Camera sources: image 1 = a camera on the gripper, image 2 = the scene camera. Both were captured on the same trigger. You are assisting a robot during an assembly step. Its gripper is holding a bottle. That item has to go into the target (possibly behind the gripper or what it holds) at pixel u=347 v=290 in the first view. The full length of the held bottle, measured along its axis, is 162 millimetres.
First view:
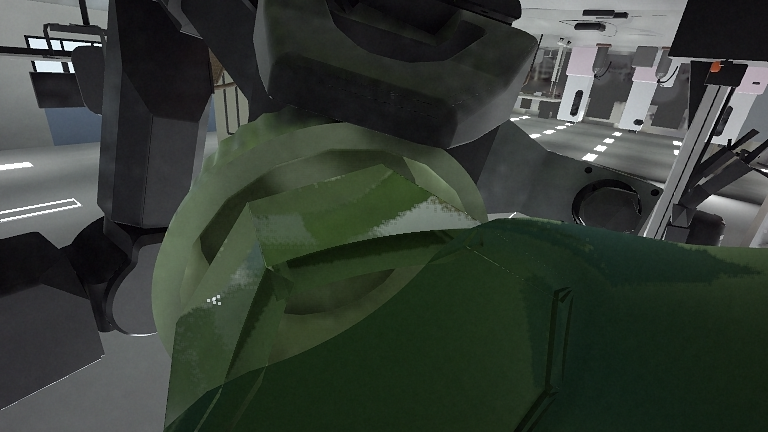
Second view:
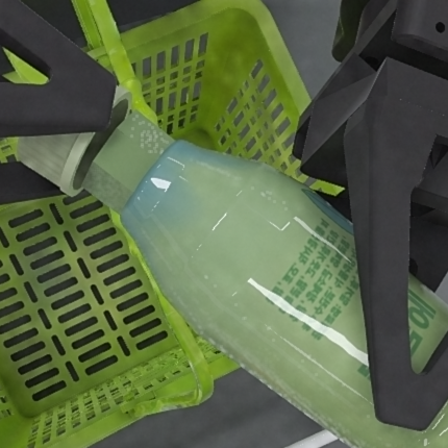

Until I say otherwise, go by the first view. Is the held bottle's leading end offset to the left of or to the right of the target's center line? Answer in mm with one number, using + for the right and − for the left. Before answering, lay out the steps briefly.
Leading end at x=349, y=309, target at x=347, y=290
Gap along the axis ≈ 2.8 mm
Pushed straight in, it lands at x=341, y=291
Its miss has a component of 5.2 px to the left
Scale that way ≈ 10.52 px/mm
Offset = 5.2 / 10.52 = 0.5 mm
Final answer: -0.5

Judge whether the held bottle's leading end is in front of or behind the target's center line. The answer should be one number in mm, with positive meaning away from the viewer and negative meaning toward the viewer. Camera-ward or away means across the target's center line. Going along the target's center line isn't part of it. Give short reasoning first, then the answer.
The first view: leading end at x=349, y=309, target at x=347, y=290
The second view: leading end at x=110, y=149, target at x=100, y=144
Let g be the gap along the axis, d the offset away from the first view's camera, and s the offset to the right in the first view
s ≈ -0.5 mm
In the first view it looks 1.6 mm out along the axis: 0.63 g + 0.78 d + 0.01 s = 1.6
In the second view it looks 2.7 mm out along the axis: 0.98 g - 0.17 d + 0.02 s = 2.7
Solving: g = 2.7 mm, d = -0.2 mm
Final answer: -0.2

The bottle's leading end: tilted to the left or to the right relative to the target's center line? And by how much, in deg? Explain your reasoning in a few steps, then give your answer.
Leading end at x=349, y=309
10 mm back along its center line: x=400, y=396
If it were straight, that would be at x=388, y=403
The difference has a component of 13.3 px to the right
At about 15.37 px/mm, that's 13.3 / 15.37 = 0.9 mm
Its back end leans asin(0.9 / 10) = 5° that way, so its leading end points to the left
Final answer: Left, 5 degrees
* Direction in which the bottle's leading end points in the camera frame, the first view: [-0.42, -0.36, 0.83]
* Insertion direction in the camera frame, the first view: [-0.34, -0.40, 0.85]
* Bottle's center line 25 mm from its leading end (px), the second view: x=185, y=208
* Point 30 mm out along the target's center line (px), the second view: x=195, y=208
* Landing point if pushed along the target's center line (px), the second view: x=101, y=143
